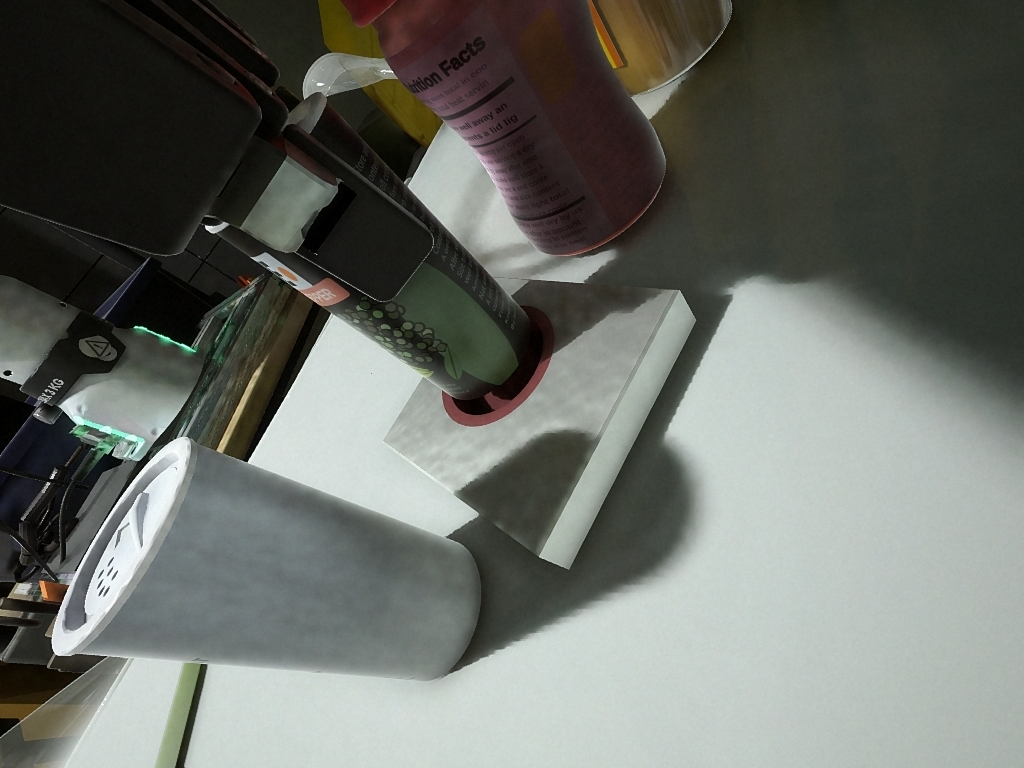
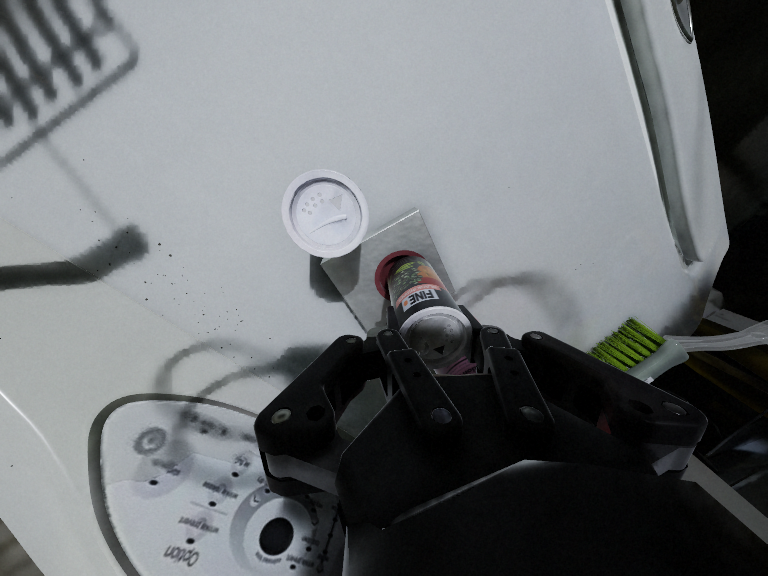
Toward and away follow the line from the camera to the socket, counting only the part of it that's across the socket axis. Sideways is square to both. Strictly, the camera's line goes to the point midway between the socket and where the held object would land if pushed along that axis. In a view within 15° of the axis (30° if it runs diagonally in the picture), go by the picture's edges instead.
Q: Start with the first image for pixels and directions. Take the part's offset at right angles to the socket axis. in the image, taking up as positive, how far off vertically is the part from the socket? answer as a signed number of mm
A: +1 mm

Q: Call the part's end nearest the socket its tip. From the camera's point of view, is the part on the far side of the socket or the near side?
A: The far side

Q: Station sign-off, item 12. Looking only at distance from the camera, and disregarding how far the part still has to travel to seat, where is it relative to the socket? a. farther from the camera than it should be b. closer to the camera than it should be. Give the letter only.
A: a

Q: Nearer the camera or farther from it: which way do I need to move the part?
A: Nearer the camera.

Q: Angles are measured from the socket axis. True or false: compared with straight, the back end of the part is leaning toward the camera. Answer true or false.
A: true

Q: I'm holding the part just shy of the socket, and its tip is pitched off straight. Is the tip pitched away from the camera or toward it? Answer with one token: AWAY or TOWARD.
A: AWAY
